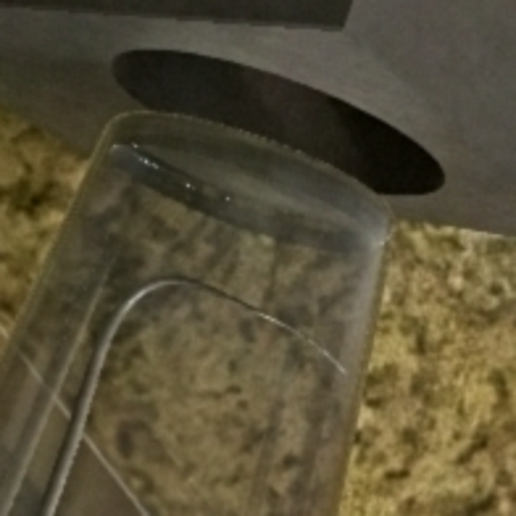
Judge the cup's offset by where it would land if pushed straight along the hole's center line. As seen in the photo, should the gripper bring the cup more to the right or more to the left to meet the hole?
It should bring it more to the right.

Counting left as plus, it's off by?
2 mm

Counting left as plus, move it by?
-2 mm
